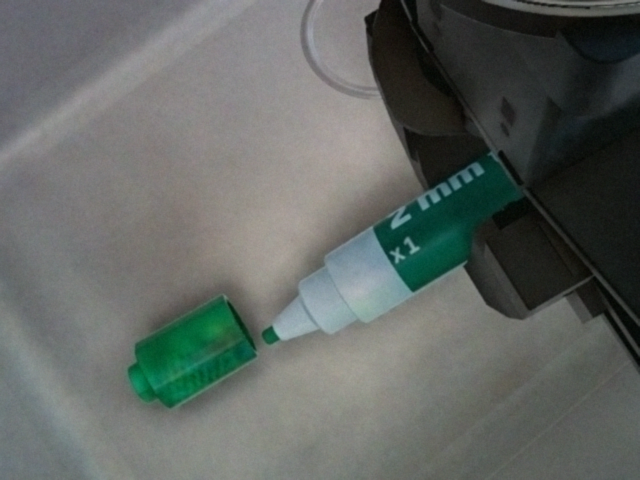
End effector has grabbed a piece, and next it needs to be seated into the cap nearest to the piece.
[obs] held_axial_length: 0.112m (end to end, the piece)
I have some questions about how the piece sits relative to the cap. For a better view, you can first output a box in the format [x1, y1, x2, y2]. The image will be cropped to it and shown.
[170, 250, 370, 450]
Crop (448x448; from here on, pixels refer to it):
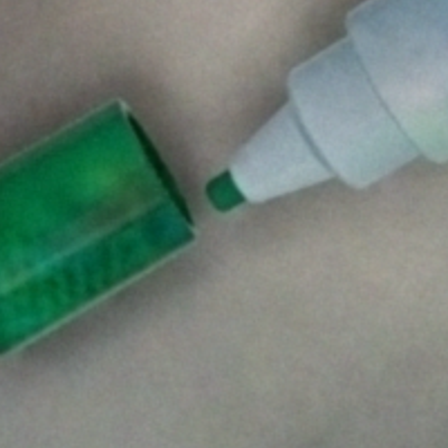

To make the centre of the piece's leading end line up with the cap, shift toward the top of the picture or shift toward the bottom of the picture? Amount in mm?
5.4 mm up

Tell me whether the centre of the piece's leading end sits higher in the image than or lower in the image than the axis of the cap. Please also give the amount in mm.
5.4 mm lower

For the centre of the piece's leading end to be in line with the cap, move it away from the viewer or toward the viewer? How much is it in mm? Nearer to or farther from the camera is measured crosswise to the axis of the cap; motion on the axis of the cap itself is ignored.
Can't tell exactly from this view: probably between 0.0 mm and 11.0 mm away. A closer look or another angle would help.

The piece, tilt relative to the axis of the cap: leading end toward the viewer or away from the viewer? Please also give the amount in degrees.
15° away

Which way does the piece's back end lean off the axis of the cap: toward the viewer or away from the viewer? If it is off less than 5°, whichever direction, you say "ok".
toward

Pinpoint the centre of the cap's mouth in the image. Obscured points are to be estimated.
(160, 168)

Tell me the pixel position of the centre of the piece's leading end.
(213, 199)

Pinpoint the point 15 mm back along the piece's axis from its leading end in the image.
(336, 123)

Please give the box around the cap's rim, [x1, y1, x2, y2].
[126, 110, 194, 227]

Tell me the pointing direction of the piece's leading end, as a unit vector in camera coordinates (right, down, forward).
[-0.83, 0.53, 0.20]

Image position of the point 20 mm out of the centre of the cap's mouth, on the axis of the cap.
(327, 71)

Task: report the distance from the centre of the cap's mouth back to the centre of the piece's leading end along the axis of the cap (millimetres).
3.4

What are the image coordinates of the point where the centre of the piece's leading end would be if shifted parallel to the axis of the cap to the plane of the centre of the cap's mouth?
(183, 216)

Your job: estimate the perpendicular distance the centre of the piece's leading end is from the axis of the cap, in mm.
7.0
